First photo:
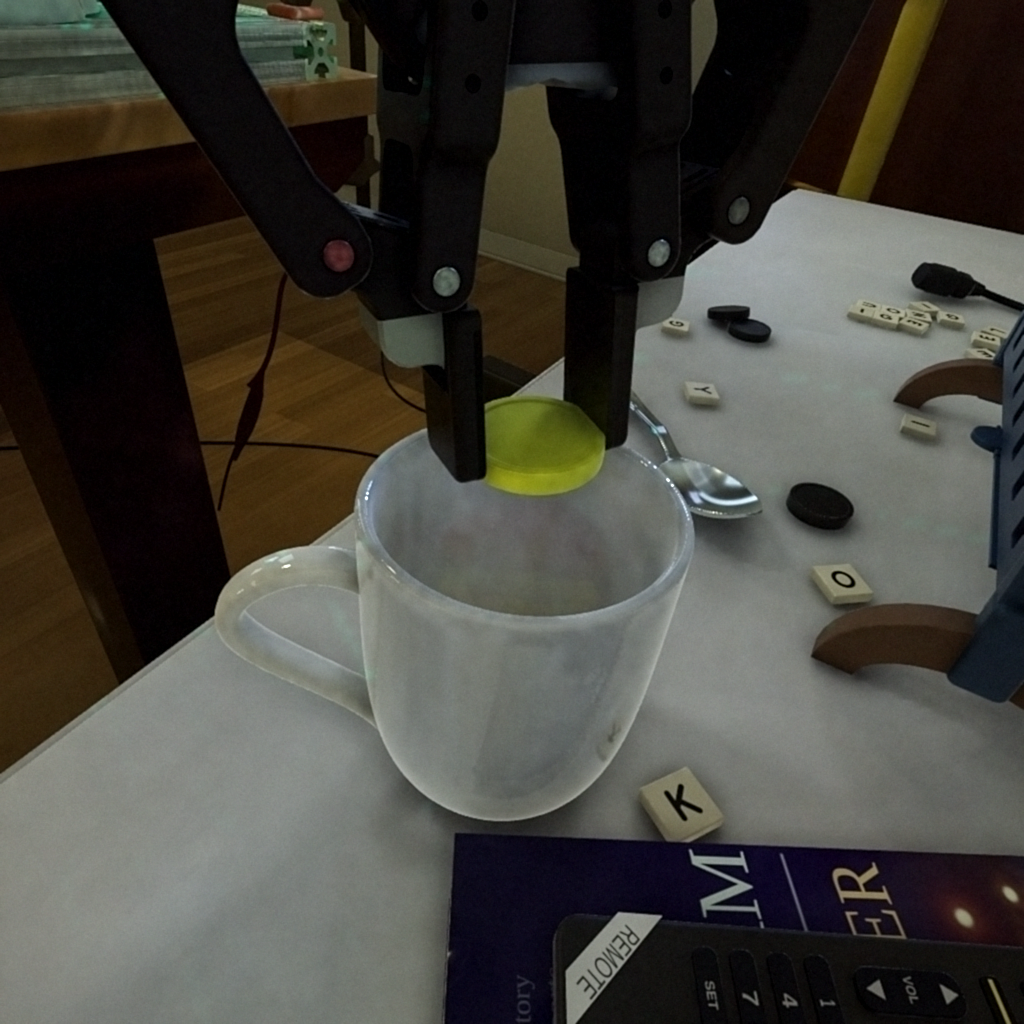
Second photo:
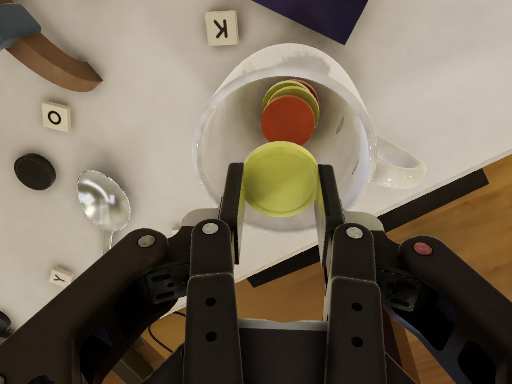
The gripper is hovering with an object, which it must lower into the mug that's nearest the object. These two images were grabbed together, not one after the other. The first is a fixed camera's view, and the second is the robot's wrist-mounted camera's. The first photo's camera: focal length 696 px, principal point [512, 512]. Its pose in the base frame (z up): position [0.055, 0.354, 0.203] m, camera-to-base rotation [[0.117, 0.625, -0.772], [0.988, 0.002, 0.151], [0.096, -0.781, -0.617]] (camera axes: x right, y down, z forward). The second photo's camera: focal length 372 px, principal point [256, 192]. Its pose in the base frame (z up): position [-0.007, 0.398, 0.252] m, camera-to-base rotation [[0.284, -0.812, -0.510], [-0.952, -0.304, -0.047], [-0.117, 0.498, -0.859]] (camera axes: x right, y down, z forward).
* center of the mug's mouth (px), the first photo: [527, 500]
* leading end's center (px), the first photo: [532, 452]
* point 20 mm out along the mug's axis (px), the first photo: [536, 430]
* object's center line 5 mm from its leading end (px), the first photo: [533, 434]
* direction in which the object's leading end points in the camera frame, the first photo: [-0.04, 0.77, 0.64]
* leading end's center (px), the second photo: [280, 177]
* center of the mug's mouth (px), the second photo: [282, 161]
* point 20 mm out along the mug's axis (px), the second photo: [279, 183]
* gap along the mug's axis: 14 mm
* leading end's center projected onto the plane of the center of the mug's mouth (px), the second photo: [281, 163]
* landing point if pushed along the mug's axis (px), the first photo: [525, 498]
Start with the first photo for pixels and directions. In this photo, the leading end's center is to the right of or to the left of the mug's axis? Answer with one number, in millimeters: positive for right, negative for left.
0
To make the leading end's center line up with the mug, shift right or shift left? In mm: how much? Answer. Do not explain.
0 mm
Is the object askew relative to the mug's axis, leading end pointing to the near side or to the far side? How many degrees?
2 deg to the far side
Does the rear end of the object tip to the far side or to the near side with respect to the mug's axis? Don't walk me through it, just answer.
near side
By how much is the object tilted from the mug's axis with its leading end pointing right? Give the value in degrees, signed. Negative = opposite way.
3
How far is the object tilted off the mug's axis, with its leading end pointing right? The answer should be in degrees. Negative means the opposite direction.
3
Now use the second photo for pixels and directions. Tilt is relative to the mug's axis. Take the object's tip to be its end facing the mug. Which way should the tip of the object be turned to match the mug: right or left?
Right
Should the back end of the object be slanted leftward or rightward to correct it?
It should be slanted leftward.
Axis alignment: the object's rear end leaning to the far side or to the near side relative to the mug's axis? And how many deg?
0 deg
